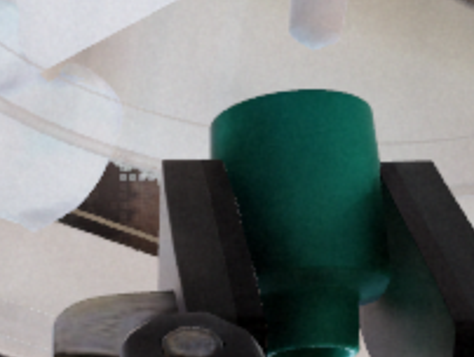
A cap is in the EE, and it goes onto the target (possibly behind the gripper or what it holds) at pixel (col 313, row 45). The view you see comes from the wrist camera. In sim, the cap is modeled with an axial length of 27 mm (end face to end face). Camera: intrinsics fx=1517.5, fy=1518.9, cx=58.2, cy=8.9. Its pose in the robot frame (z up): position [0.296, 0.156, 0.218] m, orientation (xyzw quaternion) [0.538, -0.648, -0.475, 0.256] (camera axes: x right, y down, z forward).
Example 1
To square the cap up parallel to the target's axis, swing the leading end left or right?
right
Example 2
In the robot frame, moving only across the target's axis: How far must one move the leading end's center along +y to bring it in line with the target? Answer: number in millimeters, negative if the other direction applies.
-1.7
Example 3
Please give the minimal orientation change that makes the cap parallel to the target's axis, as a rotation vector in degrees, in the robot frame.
[-11, 1, 0]
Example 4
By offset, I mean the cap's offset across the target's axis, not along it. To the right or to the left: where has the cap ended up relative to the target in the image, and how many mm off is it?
To the left, 1.6 mm
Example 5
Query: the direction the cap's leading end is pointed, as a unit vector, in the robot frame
[0.02, 0.19, -0.98]
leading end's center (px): [289, 116]
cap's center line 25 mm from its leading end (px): [307, 335]
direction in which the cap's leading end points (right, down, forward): [-0.01, -0.89, 0.45]
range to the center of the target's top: 17.7 cm
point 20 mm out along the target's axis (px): [293, 210]
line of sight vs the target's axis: 65°
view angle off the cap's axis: 67°
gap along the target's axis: 9.0 mm
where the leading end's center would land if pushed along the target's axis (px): [298, 44]
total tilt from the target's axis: 11°
